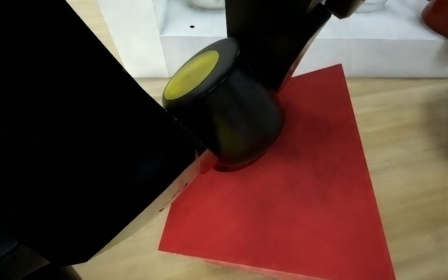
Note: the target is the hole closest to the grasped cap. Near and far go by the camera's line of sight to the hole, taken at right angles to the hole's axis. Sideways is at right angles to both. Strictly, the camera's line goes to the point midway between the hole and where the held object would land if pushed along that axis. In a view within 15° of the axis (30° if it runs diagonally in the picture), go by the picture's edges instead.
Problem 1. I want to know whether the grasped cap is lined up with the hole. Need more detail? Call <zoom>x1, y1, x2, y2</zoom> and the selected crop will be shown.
<zoom>150, 30, 390, 270</zoom>
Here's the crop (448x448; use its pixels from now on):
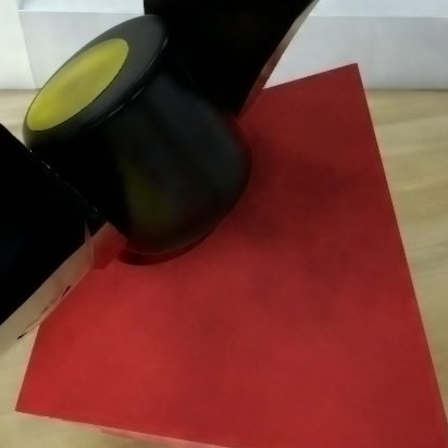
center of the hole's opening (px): [158, 194]
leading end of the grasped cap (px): [172, 182]
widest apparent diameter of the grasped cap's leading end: 169 px
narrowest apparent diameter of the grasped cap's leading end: 107 px
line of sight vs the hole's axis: 45°
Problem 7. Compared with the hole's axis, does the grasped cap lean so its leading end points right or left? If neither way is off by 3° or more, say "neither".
neither
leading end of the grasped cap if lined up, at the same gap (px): [141, 172]
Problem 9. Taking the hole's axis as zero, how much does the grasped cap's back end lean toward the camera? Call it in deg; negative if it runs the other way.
-6
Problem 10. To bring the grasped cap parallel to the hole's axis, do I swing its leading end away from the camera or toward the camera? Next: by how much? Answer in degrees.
away, 6°
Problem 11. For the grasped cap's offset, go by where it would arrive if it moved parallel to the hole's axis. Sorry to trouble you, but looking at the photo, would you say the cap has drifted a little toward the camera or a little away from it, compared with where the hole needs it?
toward
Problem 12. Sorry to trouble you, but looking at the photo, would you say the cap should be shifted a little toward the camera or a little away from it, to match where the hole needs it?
away
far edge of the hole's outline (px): [130, 155]
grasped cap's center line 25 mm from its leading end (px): [93, 81]
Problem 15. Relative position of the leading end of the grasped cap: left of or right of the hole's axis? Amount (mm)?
right, 3.9 mm
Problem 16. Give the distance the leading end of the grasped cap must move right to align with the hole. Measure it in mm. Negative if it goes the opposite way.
-3.9
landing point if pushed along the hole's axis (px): [188, 204]
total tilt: 6°
